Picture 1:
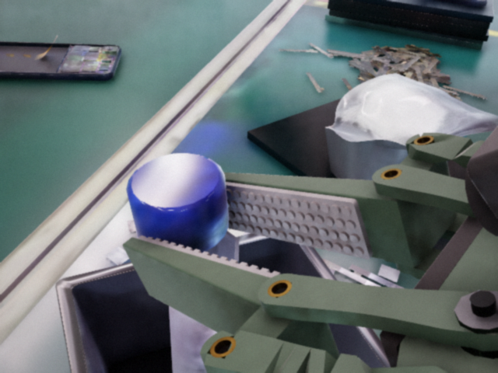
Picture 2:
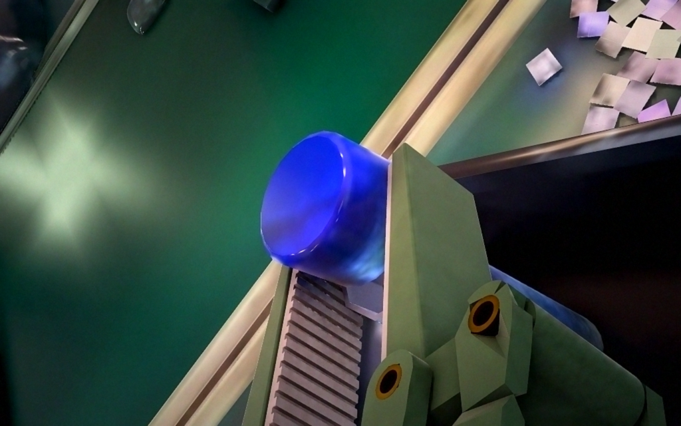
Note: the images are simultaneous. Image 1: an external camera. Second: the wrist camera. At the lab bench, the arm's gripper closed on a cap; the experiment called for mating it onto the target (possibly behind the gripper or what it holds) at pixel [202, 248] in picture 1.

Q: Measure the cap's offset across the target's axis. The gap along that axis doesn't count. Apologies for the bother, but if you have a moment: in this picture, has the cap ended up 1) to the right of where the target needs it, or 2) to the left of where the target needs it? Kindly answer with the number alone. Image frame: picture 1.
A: 2
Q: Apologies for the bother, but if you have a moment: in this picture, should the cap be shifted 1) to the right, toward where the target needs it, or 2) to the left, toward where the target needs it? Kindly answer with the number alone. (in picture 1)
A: 1
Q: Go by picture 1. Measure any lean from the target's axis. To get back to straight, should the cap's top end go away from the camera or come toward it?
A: Away
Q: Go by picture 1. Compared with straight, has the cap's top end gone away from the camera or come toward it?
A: Toward
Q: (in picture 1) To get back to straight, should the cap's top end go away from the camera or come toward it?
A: Away
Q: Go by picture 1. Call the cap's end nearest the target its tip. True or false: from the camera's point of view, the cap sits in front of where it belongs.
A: False
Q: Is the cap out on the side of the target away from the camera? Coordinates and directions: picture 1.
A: Yes
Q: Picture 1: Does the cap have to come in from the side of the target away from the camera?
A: Yes
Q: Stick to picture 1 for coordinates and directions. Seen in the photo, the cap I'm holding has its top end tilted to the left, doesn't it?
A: Yes
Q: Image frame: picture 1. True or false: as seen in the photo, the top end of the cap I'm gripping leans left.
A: True
